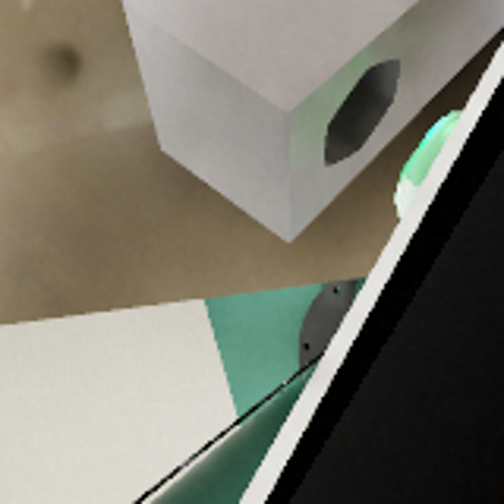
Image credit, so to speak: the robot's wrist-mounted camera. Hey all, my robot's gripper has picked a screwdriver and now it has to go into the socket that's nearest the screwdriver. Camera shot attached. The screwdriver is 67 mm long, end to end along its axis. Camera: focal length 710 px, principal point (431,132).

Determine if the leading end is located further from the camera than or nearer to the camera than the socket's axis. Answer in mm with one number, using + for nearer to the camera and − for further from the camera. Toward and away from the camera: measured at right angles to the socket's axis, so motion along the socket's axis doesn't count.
-1
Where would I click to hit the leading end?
(421,152)
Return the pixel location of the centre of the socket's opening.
(363,112)
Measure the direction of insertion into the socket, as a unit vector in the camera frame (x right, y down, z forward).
[-0.81, -0.52, 0.25]
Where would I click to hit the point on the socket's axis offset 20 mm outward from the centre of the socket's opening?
(446,166)
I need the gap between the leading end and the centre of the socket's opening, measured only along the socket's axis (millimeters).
14 mm
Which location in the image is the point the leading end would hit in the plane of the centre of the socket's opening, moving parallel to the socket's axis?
(363,114)
